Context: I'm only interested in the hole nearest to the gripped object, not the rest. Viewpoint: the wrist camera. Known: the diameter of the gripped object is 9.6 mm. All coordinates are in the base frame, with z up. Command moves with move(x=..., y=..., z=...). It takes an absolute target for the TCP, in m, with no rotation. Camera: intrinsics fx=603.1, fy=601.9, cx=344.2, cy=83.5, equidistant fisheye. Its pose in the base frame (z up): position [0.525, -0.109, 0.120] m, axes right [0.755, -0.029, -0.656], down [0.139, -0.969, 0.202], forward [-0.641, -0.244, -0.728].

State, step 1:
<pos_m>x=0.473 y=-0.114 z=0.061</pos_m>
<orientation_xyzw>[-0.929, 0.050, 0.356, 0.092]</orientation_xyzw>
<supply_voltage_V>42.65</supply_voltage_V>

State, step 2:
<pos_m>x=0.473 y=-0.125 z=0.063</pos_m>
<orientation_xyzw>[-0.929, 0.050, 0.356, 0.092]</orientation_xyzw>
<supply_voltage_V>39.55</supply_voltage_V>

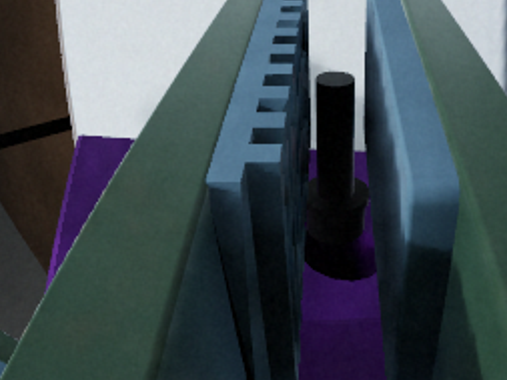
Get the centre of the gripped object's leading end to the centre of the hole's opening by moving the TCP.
move(x=0.473, y=-0.129, z=0.062)
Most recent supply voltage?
39.55 V
